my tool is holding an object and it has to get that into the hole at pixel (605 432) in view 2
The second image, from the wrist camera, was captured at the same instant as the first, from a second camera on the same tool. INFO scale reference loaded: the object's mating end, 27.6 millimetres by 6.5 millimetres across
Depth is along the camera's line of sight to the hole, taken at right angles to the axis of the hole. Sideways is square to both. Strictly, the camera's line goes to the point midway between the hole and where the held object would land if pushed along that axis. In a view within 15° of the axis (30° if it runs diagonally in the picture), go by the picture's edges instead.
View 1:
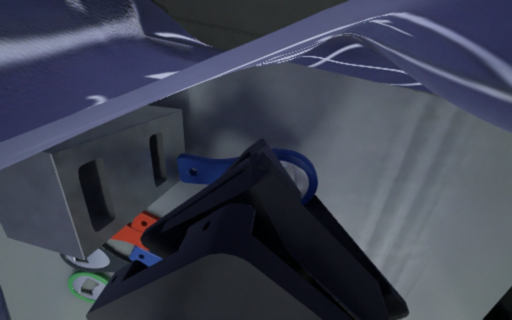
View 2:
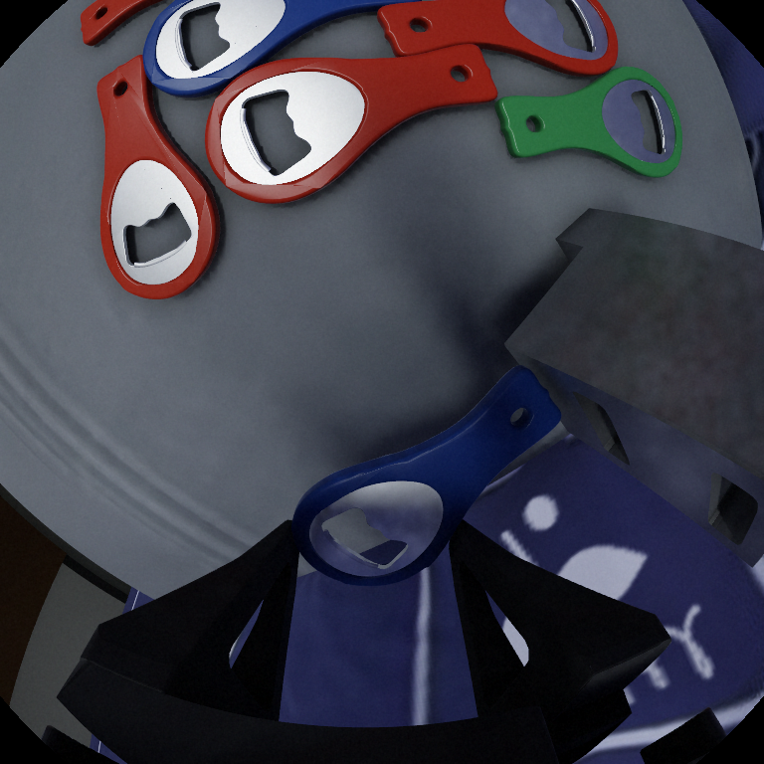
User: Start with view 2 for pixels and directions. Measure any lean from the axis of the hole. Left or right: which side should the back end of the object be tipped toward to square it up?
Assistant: Right
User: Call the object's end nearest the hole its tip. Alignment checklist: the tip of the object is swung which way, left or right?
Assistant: right
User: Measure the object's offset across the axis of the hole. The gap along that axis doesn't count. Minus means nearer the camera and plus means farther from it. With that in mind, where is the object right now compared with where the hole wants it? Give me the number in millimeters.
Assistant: +1.2 mm
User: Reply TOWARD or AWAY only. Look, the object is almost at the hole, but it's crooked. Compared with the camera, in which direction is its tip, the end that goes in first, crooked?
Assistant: TOWARD
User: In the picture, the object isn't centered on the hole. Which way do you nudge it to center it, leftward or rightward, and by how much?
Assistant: Rightward, 21.6 mm
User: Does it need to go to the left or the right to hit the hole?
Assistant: right
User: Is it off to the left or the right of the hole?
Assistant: left
